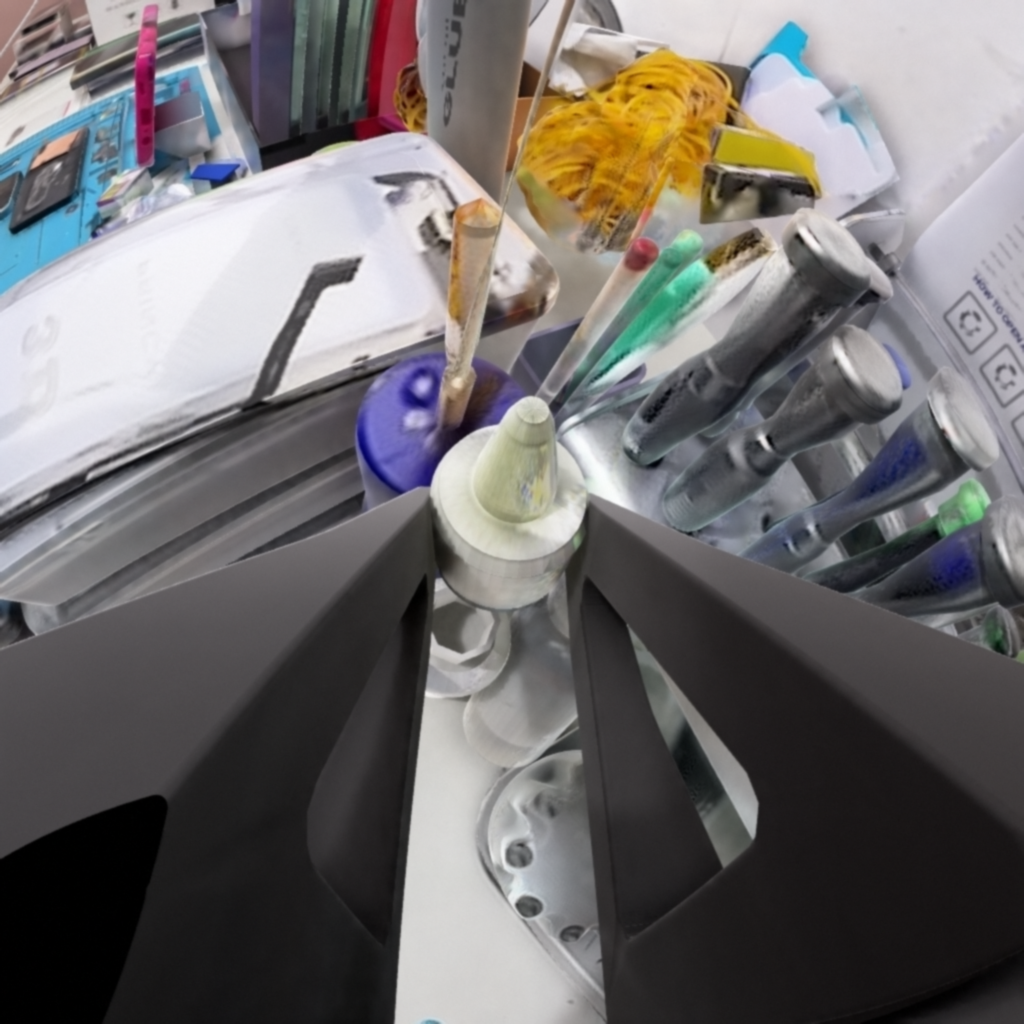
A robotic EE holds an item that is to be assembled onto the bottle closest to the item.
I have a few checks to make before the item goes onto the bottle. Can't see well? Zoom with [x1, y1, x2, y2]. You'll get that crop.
[330, 340, 720, 730]
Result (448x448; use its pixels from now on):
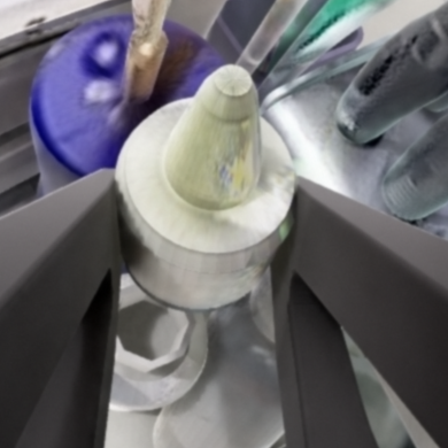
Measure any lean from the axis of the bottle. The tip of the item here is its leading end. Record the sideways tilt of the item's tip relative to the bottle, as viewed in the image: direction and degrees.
Right, 5°
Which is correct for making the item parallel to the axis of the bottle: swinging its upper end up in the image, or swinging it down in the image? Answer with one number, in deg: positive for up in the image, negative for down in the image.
-7
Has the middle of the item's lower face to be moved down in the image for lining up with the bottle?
yes
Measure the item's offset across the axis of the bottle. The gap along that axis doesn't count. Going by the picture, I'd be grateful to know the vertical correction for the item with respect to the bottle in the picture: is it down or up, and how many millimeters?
Down, 8 mm
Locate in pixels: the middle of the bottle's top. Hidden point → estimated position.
(150, 322)
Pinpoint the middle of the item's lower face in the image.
(193, 239)
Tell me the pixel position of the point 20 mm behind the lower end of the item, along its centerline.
(205, 175)
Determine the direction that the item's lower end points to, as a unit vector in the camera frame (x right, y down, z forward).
[-0.09, 0.44, 0.89]
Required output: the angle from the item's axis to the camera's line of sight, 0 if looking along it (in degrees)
23
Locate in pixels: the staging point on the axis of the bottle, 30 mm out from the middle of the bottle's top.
(167, 297)
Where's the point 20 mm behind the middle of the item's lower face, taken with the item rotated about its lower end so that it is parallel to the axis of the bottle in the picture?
(219, 194)
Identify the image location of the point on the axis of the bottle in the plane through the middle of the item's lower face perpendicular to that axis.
(169, 293)
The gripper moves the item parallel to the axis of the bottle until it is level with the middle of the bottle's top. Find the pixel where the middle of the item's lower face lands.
(168, 283)
